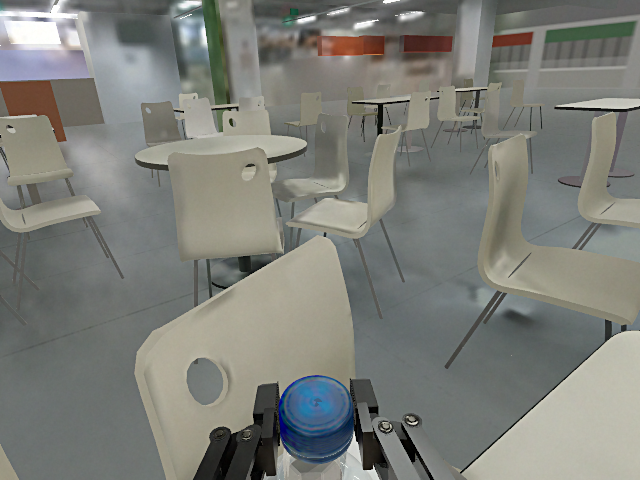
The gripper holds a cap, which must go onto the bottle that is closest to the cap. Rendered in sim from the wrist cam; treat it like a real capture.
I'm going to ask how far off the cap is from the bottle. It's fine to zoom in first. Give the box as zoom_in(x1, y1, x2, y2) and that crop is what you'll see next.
zoom_in(250, 330, 400, 480)
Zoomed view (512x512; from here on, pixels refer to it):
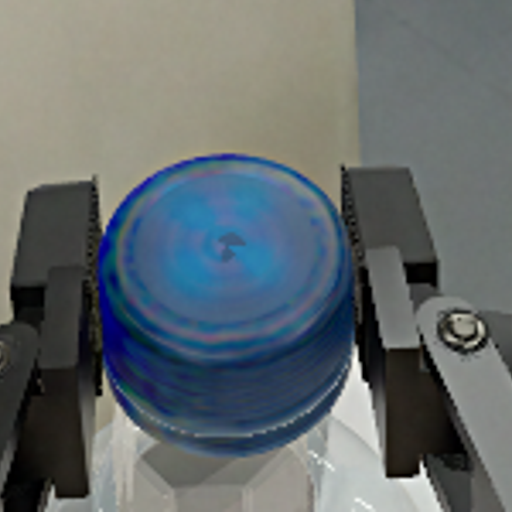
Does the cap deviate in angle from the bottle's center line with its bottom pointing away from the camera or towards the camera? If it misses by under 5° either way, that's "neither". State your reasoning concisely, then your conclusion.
If it were straight, the cap would be seen about 41° from end-on
It's seen about 38° from end-on
Its top leans 41 - 38 = 3° towards the camera, so its bottom points away from the camera
=> neither
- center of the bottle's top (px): [210, 406]
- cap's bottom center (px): [228, 341]
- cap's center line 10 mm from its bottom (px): [226, 285]
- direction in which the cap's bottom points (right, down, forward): [0.02, 0.89, 0.45]
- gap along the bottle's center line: 11.0 mm
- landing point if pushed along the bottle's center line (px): [231, 403]
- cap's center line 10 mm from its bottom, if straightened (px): [224, 282]
